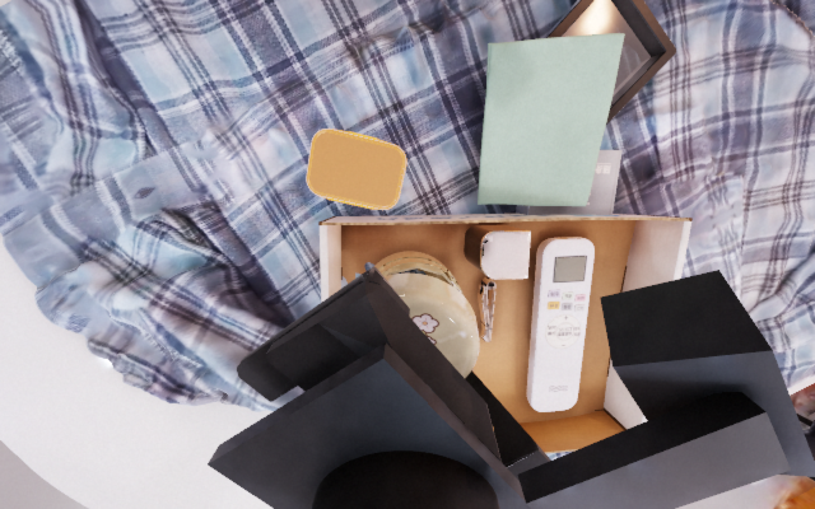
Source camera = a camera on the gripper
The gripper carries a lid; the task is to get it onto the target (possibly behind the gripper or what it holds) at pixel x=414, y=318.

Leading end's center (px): [411, 328]
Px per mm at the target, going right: 1.5
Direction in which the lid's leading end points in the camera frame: [0.10, -0.45, 0.89]
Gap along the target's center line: 19 mm
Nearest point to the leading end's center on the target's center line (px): [418, 331]

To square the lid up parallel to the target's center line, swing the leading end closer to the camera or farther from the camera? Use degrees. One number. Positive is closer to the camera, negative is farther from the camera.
-11.7

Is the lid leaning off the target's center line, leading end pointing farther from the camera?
No

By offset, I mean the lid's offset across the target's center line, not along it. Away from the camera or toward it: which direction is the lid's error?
Toward the camera.

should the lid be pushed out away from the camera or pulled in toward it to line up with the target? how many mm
pushed out away from the camera, 3 mm
